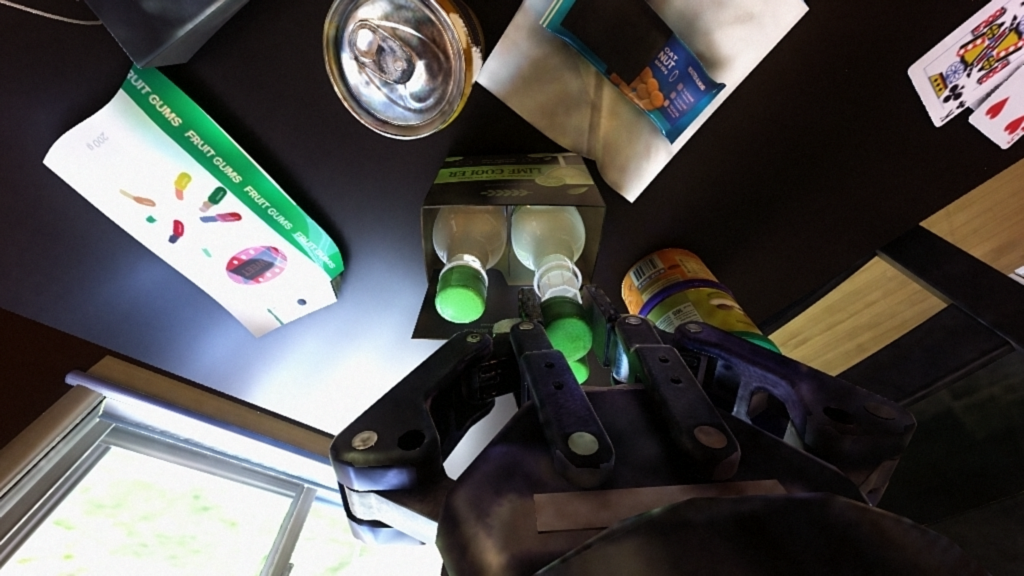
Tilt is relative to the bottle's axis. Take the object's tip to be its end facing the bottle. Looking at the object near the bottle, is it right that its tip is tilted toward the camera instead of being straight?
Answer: No
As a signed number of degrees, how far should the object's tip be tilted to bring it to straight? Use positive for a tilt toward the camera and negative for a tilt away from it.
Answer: +12°
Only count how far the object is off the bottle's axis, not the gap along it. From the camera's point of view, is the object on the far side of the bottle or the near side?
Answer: The near side
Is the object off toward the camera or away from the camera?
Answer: toward the camera
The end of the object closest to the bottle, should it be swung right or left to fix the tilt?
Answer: It should be swung right.
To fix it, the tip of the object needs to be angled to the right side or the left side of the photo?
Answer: It needs to be angled to the right side.
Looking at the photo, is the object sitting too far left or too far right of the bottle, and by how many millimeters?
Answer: Too far left, 3.2 mm
